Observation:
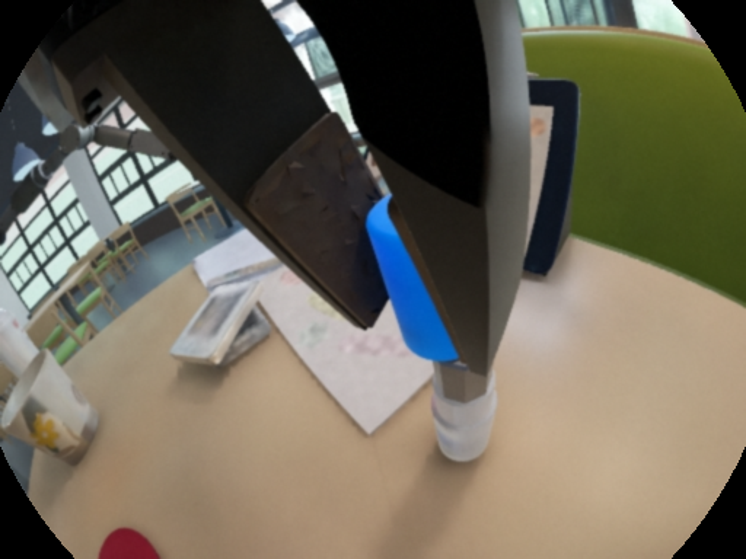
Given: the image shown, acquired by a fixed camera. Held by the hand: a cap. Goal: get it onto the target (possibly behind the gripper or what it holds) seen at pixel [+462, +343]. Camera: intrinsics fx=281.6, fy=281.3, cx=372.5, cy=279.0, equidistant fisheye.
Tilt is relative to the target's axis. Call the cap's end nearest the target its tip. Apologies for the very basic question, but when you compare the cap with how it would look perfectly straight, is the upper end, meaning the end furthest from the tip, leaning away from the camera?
No
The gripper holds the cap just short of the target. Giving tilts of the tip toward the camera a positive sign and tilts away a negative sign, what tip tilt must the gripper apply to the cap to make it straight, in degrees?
+4°
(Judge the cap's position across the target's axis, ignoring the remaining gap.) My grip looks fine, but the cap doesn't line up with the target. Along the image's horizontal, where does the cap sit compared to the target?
To the left of it.
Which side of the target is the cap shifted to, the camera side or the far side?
The far side, 3.2 mm.
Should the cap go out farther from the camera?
No
